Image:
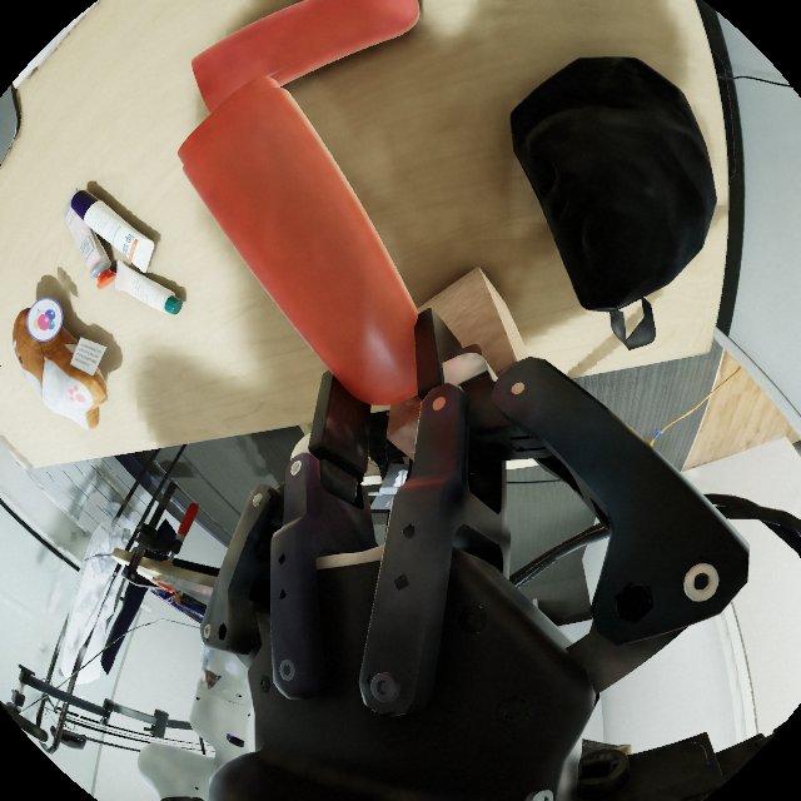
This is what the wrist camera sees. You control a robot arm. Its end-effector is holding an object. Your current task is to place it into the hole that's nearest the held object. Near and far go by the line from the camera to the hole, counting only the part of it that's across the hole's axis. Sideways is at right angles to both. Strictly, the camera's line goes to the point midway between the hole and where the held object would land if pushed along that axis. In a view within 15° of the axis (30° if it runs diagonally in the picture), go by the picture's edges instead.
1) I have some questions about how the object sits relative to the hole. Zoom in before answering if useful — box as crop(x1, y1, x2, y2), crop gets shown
crop(100, 60, 540, 500)
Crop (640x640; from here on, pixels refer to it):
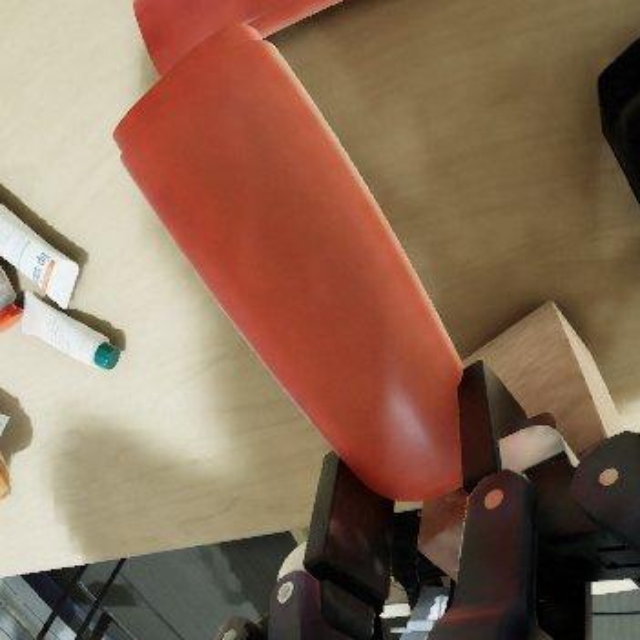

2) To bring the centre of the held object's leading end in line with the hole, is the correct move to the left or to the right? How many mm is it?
14.4 mm right
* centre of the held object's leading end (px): [447, 486]
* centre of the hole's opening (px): [497, 456]
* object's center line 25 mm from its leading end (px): [396, 408]
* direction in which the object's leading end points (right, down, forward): [0.49, 0.73, 0.47]
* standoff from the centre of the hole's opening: 2.4 mm
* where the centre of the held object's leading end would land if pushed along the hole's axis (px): [453, 492]
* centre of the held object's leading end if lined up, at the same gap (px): [492, 450]
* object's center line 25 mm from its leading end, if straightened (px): [379, 420]
